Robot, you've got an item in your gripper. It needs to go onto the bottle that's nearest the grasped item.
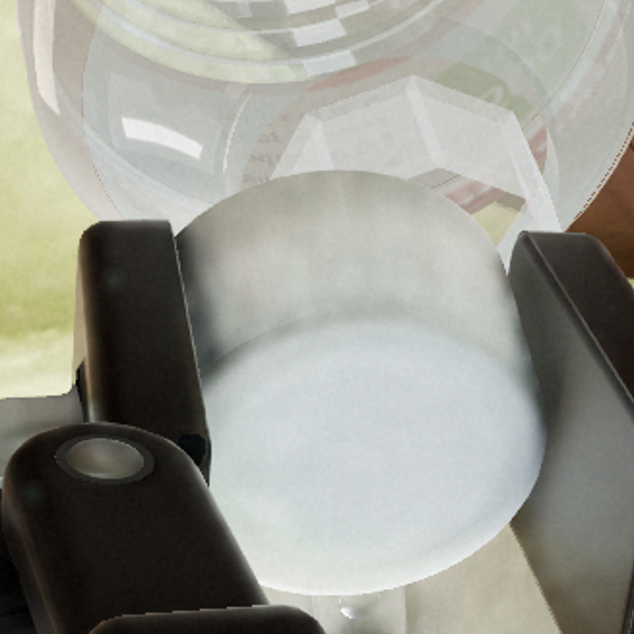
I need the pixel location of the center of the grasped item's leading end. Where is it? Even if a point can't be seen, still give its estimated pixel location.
[321, 320]
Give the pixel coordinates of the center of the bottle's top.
[428, 282]
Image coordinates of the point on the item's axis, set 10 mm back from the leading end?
[338, 403]
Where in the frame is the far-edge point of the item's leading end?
[362, 452]
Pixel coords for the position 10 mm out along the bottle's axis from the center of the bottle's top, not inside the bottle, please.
[451, 353]
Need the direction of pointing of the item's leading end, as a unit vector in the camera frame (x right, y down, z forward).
[-0.01, -0.58, 0.81]
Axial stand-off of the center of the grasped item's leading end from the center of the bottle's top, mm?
4 mm
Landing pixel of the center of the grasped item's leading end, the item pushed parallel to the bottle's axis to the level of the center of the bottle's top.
[314, 293]
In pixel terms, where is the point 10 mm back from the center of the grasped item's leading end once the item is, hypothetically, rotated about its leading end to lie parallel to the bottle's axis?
[339, 394]
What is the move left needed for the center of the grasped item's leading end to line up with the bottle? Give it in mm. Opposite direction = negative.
-9
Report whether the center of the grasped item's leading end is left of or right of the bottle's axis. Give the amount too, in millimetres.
9 mm left
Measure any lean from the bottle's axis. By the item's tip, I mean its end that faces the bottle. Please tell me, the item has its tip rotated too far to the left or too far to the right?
Too far to the right.
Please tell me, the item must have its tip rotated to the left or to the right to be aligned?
To the left.
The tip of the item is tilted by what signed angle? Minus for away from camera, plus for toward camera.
+5°
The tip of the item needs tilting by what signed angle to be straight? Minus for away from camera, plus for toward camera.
-5°
